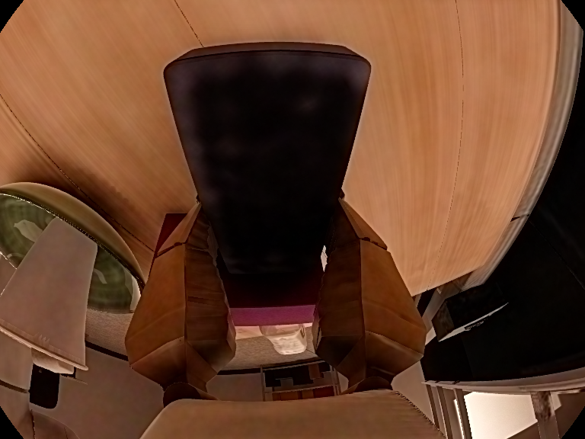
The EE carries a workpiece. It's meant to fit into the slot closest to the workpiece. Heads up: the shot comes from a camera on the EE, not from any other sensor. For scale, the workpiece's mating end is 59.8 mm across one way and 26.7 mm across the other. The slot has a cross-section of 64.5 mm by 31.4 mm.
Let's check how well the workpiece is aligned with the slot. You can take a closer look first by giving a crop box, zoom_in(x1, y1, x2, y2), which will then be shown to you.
zoom_in(130, 50, 450, 370)
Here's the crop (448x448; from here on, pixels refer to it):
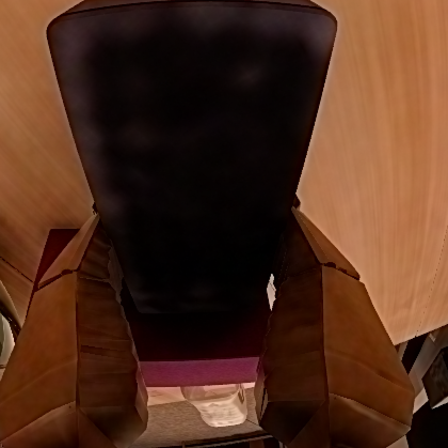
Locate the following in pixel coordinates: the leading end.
[198, 289]
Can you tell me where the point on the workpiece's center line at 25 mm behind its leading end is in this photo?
[197, 259]
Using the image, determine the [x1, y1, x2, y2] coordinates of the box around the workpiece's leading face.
[141, 265, 258, 315]
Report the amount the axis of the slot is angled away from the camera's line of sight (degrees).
34°
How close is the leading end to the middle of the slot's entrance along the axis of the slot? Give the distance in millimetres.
4.3 mm
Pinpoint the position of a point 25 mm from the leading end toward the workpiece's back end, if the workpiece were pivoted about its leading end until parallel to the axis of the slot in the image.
[200, 257]
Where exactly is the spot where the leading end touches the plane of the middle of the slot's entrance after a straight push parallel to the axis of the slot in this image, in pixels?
[198, 294]
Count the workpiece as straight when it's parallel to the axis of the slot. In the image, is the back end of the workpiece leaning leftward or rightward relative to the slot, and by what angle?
Leftward, 4°
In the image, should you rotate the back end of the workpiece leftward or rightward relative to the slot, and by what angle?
Rightward, 4°
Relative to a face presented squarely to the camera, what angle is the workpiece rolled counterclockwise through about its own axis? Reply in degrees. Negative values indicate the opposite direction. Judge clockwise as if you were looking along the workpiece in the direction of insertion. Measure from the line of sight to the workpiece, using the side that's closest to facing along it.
-1
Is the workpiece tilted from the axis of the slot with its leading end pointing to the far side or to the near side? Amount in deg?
far side, 1°
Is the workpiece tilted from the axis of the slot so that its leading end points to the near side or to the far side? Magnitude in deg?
far side, 1°
